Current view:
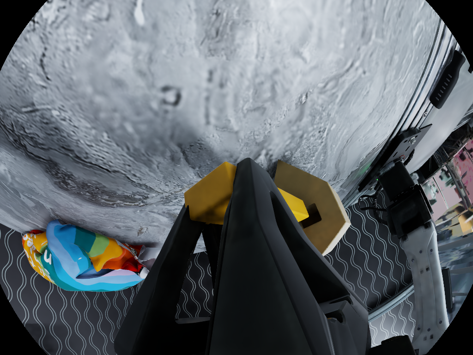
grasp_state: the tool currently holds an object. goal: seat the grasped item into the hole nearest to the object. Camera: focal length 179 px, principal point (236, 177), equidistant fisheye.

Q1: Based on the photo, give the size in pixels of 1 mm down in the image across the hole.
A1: 1.2

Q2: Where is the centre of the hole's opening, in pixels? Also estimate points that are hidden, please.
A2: (303, 218)

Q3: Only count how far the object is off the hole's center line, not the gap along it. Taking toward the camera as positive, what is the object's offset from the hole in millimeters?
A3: -6.5 mm

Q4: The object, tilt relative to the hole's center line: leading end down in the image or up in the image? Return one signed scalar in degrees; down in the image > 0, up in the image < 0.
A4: +1.1

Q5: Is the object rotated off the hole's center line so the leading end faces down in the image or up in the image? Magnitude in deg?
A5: 1.1 degrees down

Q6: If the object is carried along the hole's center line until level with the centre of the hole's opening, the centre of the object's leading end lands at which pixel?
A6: (296, 216)

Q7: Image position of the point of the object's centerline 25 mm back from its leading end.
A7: (277, 212)

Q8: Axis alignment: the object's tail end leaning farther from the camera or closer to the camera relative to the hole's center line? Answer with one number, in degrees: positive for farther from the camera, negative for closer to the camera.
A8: -0.6

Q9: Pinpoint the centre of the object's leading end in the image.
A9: (290, 215)

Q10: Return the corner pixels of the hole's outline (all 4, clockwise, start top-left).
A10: (285, 217), (314, 202), (322, 220), (291, 234)

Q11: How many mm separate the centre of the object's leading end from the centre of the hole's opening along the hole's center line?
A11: Unclear from this far: roughly 9 to 25 mm. A closer look would help.

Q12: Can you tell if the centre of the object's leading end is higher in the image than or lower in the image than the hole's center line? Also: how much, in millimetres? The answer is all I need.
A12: 0.6 mm higher

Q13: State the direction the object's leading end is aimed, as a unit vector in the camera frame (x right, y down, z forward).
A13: [0.63, 0.27, 0.73]
